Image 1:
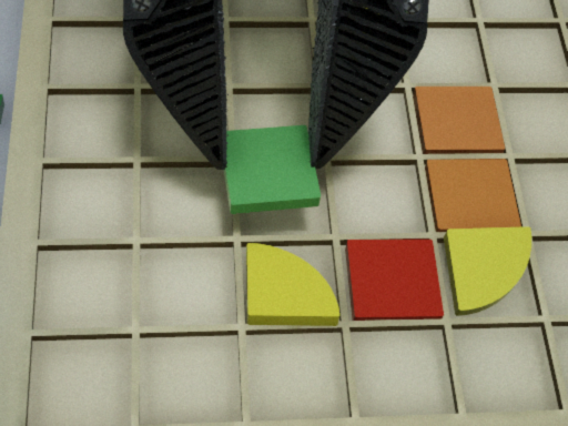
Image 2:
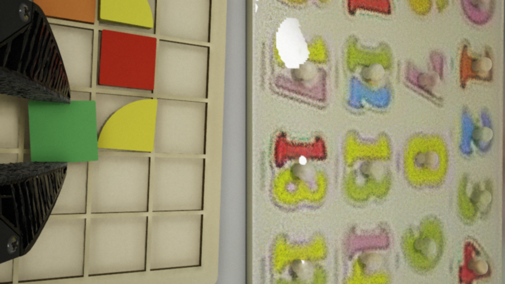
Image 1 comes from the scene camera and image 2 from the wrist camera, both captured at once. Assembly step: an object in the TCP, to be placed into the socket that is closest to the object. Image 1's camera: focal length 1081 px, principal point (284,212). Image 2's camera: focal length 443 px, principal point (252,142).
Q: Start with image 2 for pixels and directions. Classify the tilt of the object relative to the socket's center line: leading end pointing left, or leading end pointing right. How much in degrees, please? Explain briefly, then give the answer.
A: Leading end at (63,131)
10 mm back along its center line: (65,131)
If it were straight, that would be at (65,131)
The difference has a component of 0.3 px right
At about 2.61 px/mm, that's 0.3 / 2.61 = 0.1 mm
Its rear end leans asin(0.1 / 10) = 1° that way, so its leading end points left
So: 1° left

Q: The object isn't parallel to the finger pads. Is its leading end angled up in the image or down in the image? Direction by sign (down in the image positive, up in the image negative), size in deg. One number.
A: 0

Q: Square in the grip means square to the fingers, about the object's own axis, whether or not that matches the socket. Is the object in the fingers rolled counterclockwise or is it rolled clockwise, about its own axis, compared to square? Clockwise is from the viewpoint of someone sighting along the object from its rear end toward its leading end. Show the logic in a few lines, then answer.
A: Across its leading end, its midline runs from (61,101) to (64,162)
Square in the fingers, that would run from (64,101) to (61,162)
So it's rolled about 5° counterclockwise
So: Counterclockwise

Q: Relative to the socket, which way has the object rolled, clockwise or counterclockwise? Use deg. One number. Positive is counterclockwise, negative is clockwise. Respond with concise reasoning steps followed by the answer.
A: Across its leading end, its midline runs from (61,101) to (64,162)
Matched to the socket, that would run from (64,101) to (62,162)
So it's rolled about 5° counterclockwise
So: 5

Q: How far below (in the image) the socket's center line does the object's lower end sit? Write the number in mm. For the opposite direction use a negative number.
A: 5.8

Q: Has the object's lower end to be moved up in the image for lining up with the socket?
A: Yes
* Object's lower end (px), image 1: (268,173)
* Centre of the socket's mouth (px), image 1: (283,197)
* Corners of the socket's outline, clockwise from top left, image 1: (236,160), (324,160), (332,234), (240,236)
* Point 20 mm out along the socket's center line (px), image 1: (288,159)
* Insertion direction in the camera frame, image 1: [-0.08, 0.54, 0.84]
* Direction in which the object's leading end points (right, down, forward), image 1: [-0.08, 0.53, 0.84]
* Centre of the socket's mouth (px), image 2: (58,119)
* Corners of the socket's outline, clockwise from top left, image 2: (26,86), (91,91), (89,151), (23,149)
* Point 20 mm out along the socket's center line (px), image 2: (61,118)
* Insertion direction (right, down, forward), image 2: [-0.46, -0.01, 0.89]
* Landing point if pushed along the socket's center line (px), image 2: (60,132)
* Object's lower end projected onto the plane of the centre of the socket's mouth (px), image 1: (265,200)

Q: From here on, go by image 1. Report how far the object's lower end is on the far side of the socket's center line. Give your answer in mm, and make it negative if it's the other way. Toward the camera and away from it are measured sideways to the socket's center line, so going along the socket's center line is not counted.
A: -2.3

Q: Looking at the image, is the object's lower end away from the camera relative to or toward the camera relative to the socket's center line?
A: Toward
